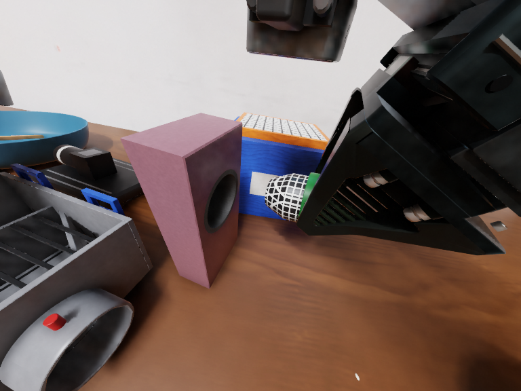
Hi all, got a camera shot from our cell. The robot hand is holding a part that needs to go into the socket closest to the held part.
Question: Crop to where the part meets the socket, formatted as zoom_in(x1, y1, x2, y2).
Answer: zoom_in(180, 100, 350, 270)
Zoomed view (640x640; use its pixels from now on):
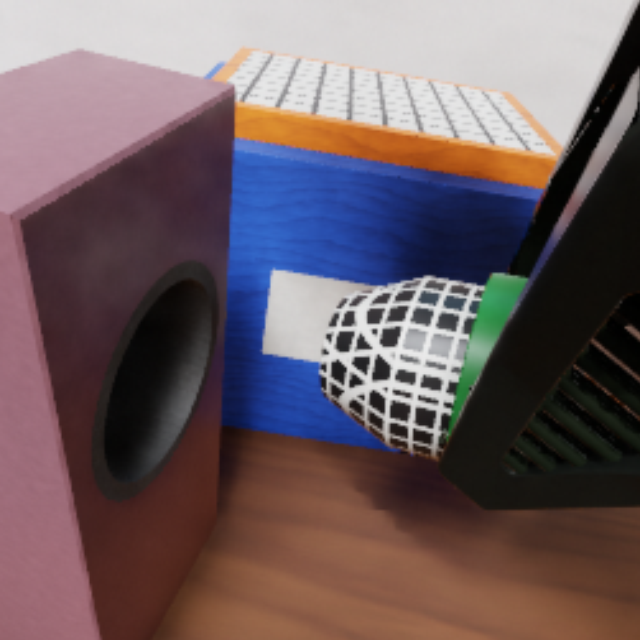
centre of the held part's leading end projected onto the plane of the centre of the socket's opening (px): (220,309)
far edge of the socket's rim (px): (200,385)
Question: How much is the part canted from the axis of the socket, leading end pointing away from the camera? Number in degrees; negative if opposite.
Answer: 9
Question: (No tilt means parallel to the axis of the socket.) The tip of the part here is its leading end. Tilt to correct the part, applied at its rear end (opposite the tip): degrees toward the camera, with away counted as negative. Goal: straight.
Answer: -9°
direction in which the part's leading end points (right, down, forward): [-0.91, -0.22, 0.34]
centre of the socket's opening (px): (165,381)
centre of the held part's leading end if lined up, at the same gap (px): (300,427)
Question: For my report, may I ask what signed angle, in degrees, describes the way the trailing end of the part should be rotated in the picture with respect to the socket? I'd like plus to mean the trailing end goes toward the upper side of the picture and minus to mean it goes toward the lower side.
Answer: -3°
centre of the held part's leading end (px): (339,346)
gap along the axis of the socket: 30.3 mm
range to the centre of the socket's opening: 13.1 cm
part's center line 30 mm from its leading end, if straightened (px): (467,385)
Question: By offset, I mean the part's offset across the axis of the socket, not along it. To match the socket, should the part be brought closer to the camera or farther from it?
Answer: Closer
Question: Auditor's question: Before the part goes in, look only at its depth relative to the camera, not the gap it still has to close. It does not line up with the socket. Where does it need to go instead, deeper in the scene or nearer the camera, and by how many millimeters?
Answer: Nearer the camera, 18.7 mm
